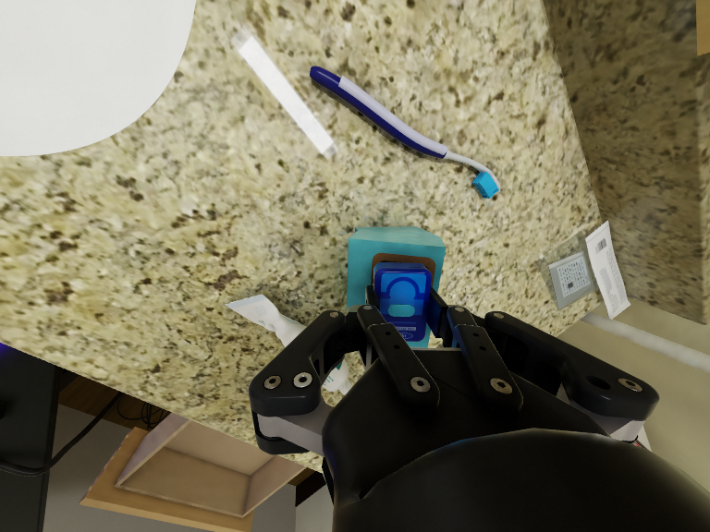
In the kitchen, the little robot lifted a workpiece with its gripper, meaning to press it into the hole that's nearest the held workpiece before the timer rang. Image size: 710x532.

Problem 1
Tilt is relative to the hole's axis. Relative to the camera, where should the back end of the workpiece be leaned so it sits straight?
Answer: Away from the camera
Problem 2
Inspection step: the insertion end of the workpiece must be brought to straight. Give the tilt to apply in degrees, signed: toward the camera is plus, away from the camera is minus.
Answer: 3°
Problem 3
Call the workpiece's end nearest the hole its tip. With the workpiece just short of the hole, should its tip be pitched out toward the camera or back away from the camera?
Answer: Out toward the camera
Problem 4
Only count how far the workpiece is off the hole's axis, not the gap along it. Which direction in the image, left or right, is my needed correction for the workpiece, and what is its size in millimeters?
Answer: Right, 1.4 mm
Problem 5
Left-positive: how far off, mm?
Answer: 1.4 mm
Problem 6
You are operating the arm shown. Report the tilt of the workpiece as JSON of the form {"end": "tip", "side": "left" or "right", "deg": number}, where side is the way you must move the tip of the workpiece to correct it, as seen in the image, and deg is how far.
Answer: {"end": "tip", "side": "right", "deg": 11}
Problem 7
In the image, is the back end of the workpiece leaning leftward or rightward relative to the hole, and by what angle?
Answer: Rightward, 11°
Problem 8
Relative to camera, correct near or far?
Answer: Far
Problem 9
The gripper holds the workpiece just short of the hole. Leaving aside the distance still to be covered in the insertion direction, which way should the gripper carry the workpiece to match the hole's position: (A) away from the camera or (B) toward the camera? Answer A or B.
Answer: A
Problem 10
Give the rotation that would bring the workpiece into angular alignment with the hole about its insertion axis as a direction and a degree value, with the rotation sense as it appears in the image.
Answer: clockwise 2 deg
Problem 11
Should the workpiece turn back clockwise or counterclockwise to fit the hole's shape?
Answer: clockwise
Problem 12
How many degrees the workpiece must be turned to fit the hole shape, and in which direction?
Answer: 2° clockwise
